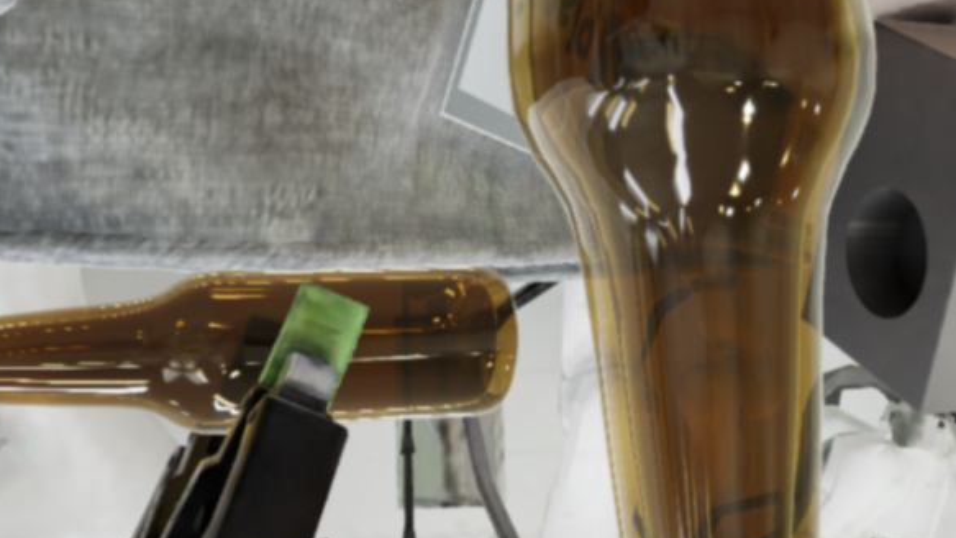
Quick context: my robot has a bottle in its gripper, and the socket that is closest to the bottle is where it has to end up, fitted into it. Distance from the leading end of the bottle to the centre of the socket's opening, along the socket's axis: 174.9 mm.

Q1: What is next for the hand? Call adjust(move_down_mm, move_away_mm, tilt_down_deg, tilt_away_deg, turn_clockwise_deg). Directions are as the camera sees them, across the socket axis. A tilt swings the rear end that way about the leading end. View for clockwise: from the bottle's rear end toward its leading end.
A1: adjust(-28.4, -10.4, 0, -1, 0)
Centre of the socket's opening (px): x=885, y=252
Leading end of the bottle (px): x=494, y=338
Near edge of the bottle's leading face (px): x=522, y=339
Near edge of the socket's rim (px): x=927, y=249
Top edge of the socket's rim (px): x=881, y=187
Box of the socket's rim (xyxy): [846, 187, 927, 318]
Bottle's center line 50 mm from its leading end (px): x=361, y=344
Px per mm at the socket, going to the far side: 1.5
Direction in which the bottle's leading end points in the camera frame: [0.86, 0.08, 0.51]
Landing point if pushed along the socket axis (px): x=873, y=321
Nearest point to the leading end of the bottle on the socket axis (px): x=505, y=258
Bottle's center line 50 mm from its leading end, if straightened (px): x=361, y=345
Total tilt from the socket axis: 1°
